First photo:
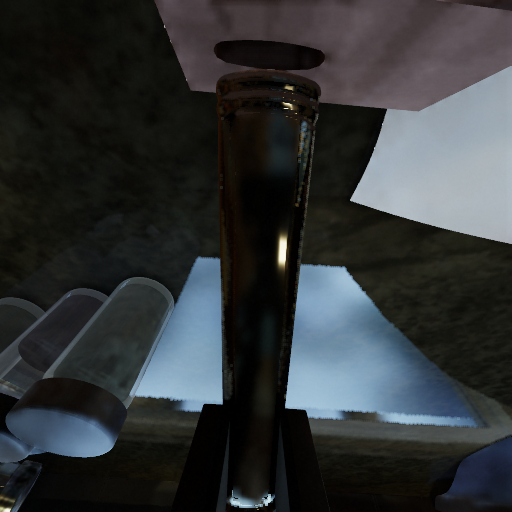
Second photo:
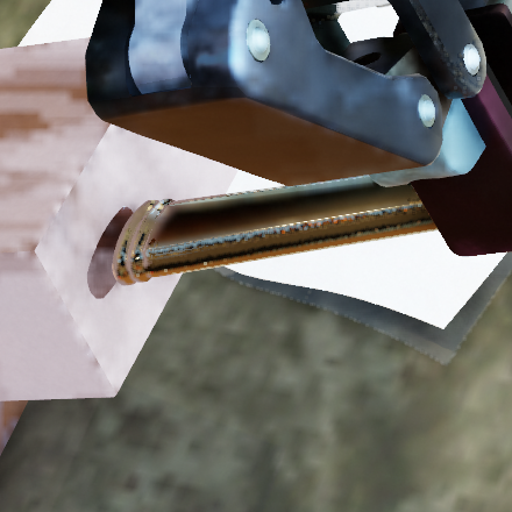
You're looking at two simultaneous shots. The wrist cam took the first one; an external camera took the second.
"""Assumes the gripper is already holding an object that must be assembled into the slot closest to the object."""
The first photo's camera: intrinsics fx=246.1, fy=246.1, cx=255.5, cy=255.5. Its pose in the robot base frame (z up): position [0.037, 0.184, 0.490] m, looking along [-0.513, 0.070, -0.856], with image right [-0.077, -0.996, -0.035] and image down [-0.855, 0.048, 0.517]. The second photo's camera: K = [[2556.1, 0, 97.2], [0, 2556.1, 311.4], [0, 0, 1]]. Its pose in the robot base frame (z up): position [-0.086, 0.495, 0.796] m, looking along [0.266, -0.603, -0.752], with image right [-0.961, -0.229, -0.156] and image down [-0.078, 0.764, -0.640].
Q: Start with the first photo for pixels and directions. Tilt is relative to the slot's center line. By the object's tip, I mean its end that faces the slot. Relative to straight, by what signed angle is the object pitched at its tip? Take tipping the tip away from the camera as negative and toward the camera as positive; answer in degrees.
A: -4.2°

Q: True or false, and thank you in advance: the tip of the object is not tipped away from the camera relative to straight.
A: False

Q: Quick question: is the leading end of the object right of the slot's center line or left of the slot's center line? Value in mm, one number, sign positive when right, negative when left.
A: 0.2

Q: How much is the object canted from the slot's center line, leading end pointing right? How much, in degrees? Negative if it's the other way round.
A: -0.8

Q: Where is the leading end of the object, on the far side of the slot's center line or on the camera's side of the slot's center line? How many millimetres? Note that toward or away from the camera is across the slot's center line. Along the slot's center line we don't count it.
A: camera's side, 1.7 mm

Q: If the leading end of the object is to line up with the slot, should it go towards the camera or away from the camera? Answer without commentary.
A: away
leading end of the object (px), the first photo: (269,76)
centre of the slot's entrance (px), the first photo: (269,56)
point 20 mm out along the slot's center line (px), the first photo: (263,159)
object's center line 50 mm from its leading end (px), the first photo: (258,313)
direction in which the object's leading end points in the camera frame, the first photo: [0.04, -0.99, -0.14]
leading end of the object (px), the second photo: (128,244)
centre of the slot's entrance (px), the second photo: (112,252)
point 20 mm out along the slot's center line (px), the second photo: (199,246)
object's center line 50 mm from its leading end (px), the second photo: (346,211)
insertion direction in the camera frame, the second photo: [-0.82, 0.05, 0.56]
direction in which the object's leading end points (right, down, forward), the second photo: [-0.79, 0.11, 0.60]
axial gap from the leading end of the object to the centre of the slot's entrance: 4.5 mm
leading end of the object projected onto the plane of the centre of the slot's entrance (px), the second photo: (109,246)
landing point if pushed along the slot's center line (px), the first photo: (270,51)

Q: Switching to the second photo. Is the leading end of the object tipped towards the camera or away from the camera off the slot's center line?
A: away

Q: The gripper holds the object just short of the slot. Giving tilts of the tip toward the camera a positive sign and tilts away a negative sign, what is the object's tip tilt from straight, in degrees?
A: -2.4°
